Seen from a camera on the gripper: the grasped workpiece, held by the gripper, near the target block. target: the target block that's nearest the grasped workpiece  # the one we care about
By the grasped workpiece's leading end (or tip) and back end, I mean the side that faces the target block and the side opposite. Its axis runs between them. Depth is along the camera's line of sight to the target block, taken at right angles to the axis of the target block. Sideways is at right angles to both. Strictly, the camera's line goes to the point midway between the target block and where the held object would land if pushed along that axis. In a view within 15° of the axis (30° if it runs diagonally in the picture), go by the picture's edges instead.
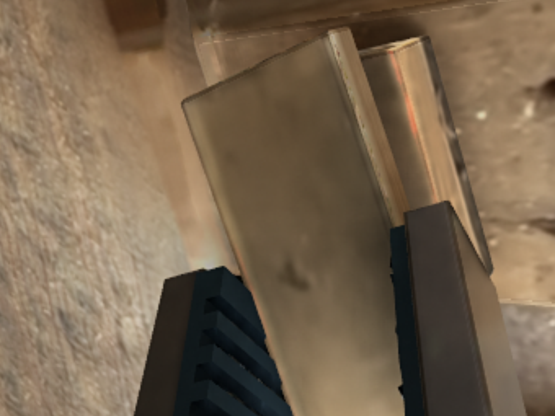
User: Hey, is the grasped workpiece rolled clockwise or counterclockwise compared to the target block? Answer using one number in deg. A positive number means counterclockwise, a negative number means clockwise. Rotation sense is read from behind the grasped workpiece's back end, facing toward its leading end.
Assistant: +4

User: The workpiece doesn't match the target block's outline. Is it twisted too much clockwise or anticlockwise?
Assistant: anticlockwise

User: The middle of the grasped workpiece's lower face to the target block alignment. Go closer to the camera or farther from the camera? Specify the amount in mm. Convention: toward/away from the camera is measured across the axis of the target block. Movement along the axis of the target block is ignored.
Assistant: 0.2 mm farther

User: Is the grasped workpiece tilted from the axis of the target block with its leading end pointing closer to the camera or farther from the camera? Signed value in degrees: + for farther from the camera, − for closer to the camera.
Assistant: +15

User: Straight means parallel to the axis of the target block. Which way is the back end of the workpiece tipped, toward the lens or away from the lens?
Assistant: Toward the lens

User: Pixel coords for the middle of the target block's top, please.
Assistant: (365, 190)

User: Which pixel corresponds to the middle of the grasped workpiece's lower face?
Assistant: (336, 219)

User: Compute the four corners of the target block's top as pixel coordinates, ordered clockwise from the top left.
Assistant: (267, 74), (395, 43), (471, 316), (339, 320)

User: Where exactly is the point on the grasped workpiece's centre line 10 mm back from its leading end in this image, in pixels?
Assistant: (318, 244)

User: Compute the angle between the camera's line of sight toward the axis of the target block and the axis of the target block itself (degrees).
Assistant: 35

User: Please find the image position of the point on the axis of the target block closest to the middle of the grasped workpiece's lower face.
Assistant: (333, 217)

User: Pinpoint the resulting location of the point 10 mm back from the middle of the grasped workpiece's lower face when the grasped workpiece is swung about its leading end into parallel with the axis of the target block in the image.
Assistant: (300, 249)

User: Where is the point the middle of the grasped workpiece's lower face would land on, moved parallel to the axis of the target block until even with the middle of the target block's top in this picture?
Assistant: (368, 192)
